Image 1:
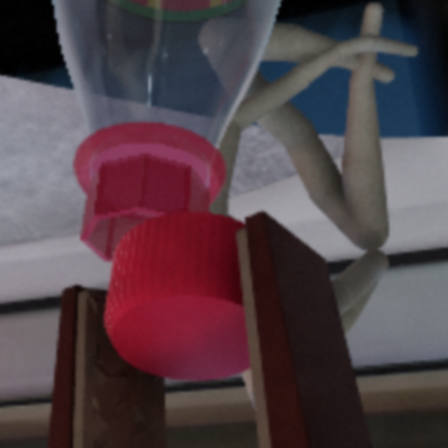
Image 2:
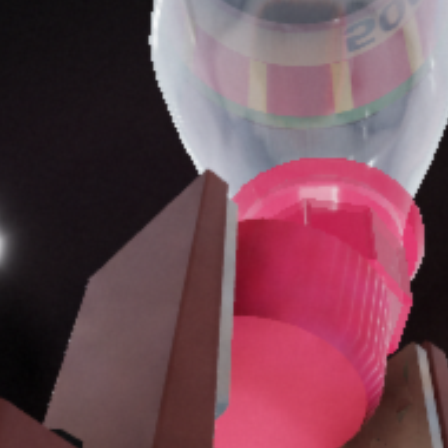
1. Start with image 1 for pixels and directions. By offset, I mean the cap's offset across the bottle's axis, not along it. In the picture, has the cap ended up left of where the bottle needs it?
No
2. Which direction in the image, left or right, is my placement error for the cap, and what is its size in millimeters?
Right, 10.1 mm
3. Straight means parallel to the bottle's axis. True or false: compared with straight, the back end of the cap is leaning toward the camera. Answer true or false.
true
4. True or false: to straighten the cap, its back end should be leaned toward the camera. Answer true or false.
false
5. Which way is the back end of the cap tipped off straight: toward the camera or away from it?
The back end is tipped toward the camera.
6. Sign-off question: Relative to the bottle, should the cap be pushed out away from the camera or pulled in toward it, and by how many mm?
Out away from the camera, 5.6 mm
